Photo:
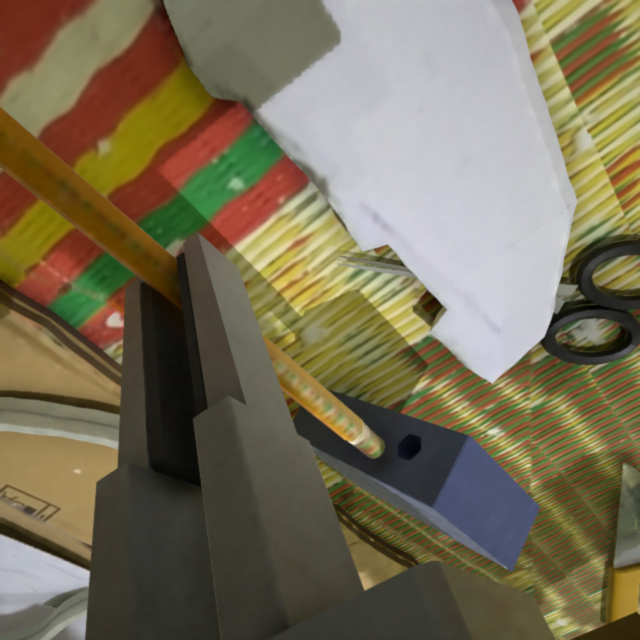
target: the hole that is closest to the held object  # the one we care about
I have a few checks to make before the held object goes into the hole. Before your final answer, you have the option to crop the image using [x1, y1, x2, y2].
[300, 380, 450, 530]
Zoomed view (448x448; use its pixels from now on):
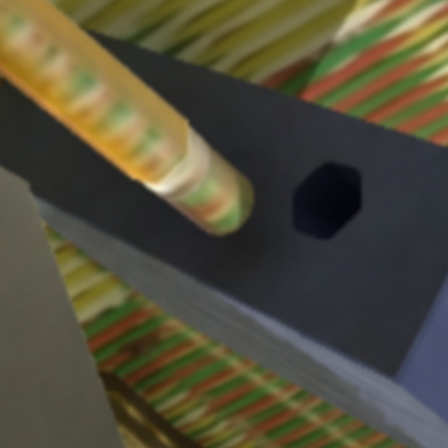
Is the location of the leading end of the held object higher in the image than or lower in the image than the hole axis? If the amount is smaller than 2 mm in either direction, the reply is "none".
lower
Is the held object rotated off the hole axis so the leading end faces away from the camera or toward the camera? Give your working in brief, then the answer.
If it were straight, the held object would be seen about 46° from end-on
It's seen about 40° from end-on
Its rear end leans 46 - 40 = 6° toward the camera, so its leading end points away from the camera
Answer: away
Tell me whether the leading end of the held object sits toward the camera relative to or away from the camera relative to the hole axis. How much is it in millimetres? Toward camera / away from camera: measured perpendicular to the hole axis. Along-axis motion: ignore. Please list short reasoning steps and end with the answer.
Leading end at (230, 207), hole at (326, 200)
Gap along the axis ≈ 3.5 mm
Pushed straight in, it lands at (248, 223)
Its miss has a component of 46.1 px away from the camera
Scale that way ≈ 7.21 px/mm
Offset = 46.1 / 7.21 = 6.4 mm
Answer: away, 6.4 mm
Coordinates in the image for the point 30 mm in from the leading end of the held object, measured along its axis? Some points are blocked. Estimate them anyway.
(64, 71)
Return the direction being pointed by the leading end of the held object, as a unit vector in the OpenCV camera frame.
[0.58, 0.57, 0.58]
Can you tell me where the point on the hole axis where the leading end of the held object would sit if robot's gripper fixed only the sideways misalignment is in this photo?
(308, 183)
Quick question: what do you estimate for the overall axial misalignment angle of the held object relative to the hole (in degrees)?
6°
